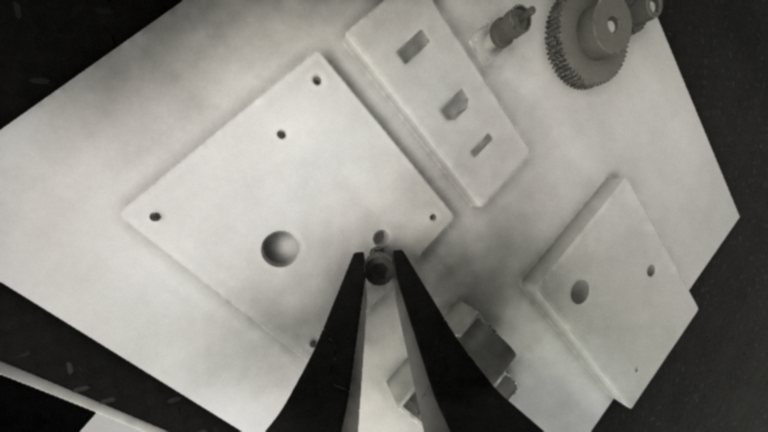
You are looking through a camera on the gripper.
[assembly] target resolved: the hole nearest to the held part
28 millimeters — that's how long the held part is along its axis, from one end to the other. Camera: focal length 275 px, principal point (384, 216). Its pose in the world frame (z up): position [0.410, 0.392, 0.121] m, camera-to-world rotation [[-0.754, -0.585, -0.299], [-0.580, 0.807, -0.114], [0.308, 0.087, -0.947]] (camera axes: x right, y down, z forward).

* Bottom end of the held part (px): (377, 253)
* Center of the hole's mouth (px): (381, 238)
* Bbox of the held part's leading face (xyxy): [369, 246, 385, 261]
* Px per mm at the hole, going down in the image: 1.9
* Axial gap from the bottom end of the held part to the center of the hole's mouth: 2.7 mm
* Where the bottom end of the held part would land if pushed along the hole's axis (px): (375, 252)
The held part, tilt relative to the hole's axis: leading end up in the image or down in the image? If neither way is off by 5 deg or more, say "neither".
neither
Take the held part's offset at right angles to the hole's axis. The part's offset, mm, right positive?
-3.2 mm
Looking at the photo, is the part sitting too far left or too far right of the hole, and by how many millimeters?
Too far left, 3.2 mm
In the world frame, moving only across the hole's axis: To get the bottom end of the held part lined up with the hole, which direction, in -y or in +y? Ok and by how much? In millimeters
-y, 7.8 mm
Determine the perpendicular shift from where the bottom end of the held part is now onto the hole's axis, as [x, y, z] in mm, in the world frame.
[2.0, -7.8, 0.0]
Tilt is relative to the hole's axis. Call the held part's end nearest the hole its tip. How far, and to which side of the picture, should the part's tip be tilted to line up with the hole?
15° to the left
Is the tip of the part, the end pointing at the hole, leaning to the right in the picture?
Yes
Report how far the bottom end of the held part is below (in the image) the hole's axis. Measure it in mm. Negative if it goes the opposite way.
7.4
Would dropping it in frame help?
No
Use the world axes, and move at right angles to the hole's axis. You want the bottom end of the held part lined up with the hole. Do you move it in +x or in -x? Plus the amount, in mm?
+x, 2.0 mm
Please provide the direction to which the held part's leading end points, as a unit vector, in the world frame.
[-0.18, -0.18, -0.97]
